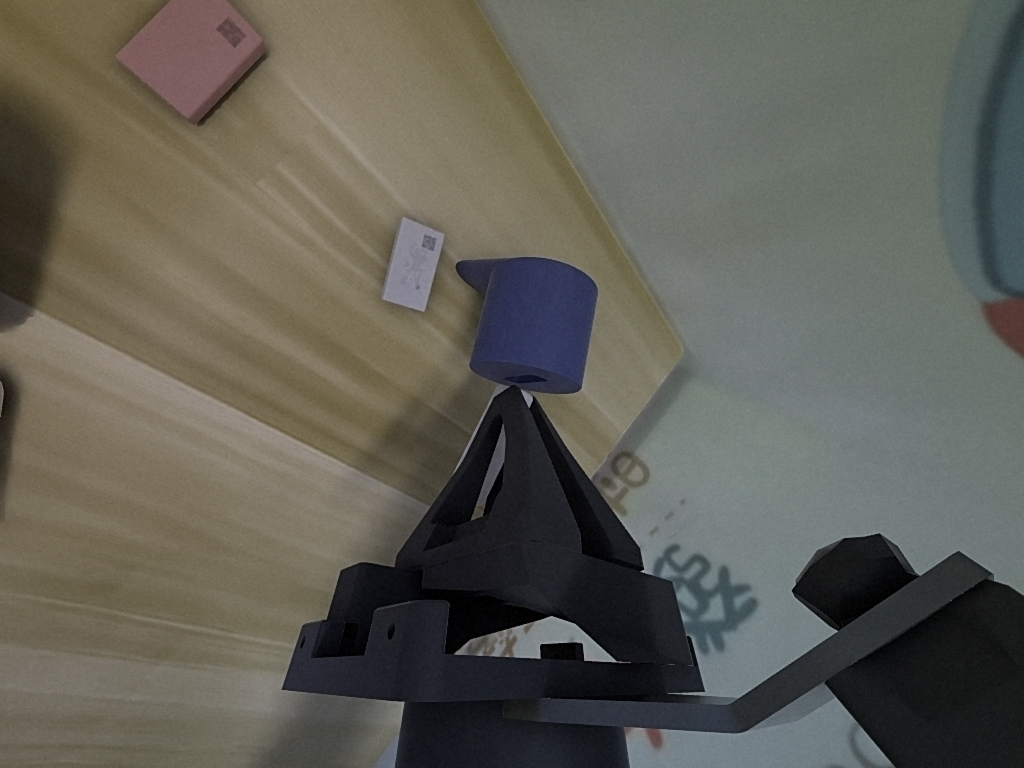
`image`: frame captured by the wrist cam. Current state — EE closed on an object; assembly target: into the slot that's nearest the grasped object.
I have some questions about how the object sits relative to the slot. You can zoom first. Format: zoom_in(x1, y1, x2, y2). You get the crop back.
zoom_in(460, 330, 560, 430)
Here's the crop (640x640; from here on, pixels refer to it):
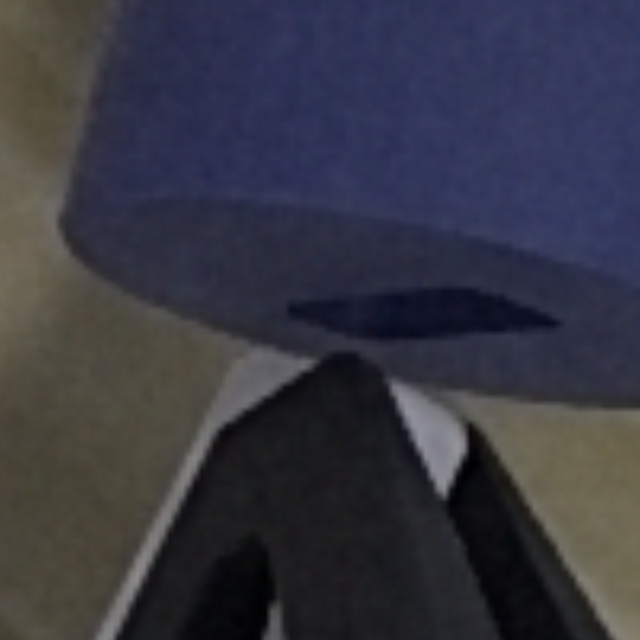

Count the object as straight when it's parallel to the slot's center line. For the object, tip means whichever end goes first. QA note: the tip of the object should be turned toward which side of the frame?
Left

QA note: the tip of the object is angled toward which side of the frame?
Right

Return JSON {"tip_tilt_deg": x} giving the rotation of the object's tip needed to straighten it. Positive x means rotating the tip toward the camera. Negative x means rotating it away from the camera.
{"tip_tilt_deg": -2}

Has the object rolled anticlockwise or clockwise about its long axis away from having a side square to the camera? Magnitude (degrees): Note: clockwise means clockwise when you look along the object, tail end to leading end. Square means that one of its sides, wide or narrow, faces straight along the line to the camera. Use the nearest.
32° clockwise

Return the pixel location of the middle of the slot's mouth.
(412,316)

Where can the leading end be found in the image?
(356,381)

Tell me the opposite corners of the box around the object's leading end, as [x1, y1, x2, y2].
[236, 339, 488, 428]

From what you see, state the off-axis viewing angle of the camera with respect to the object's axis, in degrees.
82

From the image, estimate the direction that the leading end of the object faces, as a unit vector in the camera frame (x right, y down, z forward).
[0.43, -0.89, 0.15]

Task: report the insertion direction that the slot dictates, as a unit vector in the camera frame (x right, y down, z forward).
[0.21, -0.96, 0.19]

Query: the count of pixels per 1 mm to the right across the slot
14.0

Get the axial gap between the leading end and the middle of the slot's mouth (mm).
4.8

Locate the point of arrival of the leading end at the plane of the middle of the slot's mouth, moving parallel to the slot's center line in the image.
(369,317)
